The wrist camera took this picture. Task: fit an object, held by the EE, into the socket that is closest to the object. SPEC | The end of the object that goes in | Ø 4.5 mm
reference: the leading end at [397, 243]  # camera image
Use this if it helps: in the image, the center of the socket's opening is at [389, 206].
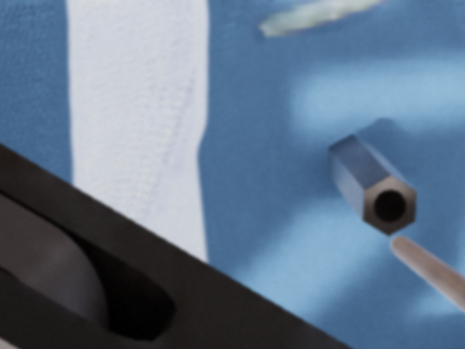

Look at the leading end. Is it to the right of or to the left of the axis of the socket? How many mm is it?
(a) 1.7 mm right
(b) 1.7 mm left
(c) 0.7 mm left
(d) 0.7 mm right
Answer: c

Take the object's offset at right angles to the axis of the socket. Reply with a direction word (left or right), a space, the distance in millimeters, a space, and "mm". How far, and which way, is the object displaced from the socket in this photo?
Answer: left 0.7 mm

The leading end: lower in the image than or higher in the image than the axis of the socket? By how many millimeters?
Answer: 4.4 mm lower

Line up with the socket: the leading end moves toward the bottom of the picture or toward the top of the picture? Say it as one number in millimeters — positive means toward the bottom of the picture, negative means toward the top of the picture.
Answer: -4.4

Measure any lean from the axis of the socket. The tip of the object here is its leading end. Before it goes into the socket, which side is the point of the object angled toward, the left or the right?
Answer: It's angled toward the left.

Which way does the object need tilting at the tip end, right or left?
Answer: Right
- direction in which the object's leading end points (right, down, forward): [-0.28, 0.00, 0.96]
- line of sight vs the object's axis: 19.2°
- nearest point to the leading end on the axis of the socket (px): [401, 219]
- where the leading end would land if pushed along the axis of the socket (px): [386, 229]
